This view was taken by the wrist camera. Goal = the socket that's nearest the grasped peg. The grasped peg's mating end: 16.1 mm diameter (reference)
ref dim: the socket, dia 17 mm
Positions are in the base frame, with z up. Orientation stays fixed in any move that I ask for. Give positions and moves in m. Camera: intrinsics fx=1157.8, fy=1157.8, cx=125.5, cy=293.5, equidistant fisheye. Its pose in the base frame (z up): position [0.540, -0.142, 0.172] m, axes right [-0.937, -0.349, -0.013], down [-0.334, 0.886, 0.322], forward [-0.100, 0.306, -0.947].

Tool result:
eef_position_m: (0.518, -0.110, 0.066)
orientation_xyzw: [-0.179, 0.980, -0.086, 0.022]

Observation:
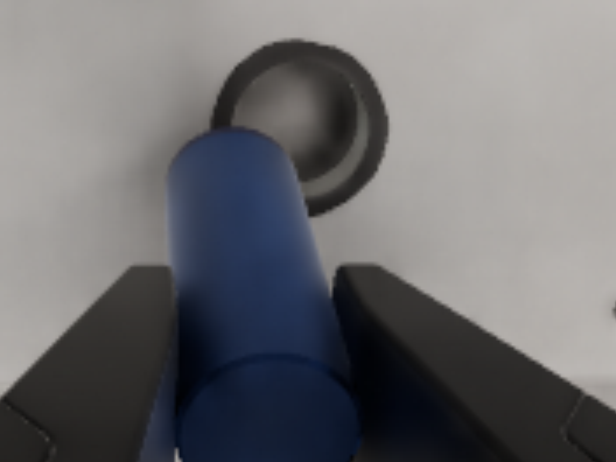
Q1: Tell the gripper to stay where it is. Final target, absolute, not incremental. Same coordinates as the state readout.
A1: (0.518, -0.110, 0.066)
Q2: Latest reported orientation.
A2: [-0.179, 0.980, -0.086, 0.022]
